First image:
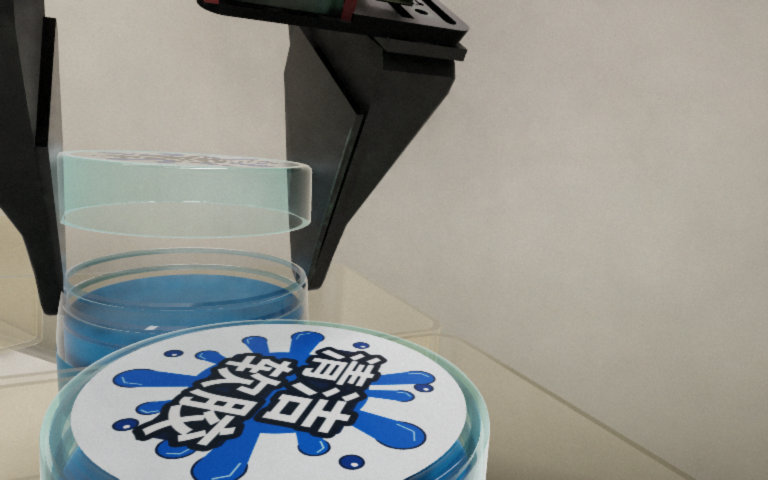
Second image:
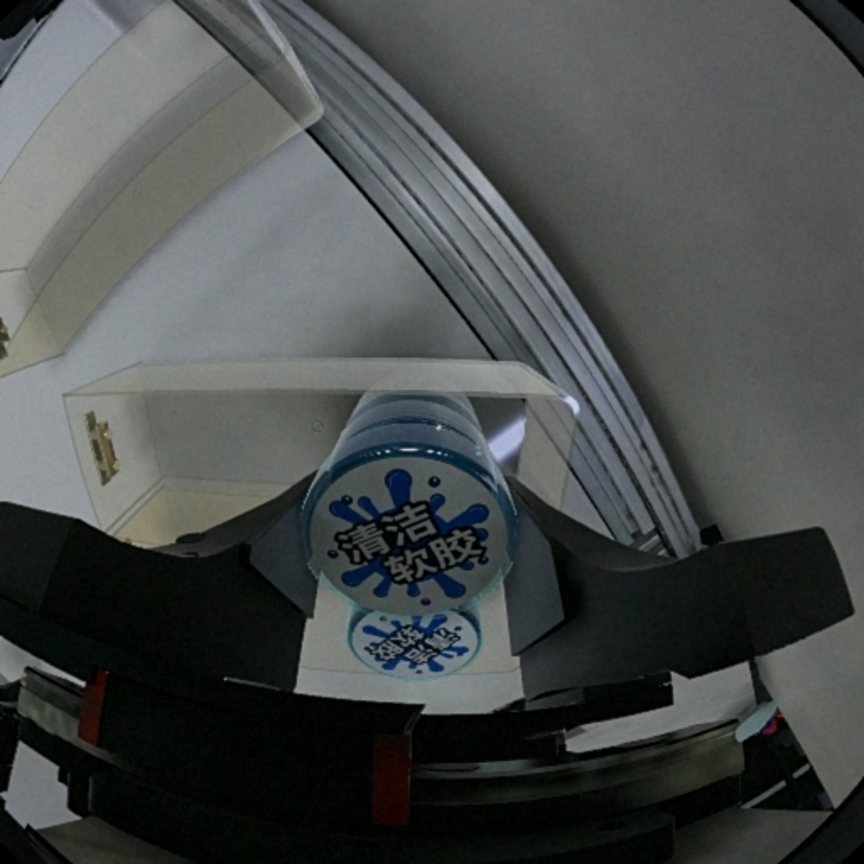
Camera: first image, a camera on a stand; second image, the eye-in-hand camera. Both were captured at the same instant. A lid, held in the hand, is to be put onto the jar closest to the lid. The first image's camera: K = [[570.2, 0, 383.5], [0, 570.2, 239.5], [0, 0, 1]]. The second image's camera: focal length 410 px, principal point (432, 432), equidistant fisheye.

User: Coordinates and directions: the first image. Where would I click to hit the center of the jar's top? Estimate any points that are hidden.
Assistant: (191, 270)
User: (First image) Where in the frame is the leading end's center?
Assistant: (190, 216)
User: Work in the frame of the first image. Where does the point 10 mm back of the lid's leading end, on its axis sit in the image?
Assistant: (191, 180)
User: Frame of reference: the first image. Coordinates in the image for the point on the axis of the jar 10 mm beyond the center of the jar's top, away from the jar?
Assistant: (191, 234)
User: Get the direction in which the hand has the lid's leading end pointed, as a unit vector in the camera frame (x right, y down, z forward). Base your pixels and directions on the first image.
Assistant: [-0.07, 0.98, 0.17]
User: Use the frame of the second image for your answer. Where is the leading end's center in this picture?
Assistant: (409, 518)
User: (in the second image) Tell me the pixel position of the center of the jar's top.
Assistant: (410, 503)
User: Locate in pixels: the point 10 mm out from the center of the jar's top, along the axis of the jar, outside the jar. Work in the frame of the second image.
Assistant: (409, 518)
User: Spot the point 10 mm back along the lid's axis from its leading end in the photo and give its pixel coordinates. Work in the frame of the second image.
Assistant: (408, 536)
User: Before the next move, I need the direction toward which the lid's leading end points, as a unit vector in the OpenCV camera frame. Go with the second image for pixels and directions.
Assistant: [-0.02, -0.35, 0.94]
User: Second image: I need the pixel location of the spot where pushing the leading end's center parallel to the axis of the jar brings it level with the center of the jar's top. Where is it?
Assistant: (410, 495)
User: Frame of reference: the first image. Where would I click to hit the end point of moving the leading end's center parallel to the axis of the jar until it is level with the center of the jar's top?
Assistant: (190, 267)
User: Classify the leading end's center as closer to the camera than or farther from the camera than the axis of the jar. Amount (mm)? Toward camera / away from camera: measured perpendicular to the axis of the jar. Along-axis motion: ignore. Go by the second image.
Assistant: 3 mm closer
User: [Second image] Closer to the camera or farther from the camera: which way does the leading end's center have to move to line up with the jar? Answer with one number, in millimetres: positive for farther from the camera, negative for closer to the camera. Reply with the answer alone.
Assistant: +3
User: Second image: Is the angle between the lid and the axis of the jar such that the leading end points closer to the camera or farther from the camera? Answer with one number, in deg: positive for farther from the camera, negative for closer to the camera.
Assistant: +1
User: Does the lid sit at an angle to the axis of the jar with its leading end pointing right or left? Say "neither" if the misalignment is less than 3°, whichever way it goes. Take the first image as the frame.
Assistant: neither
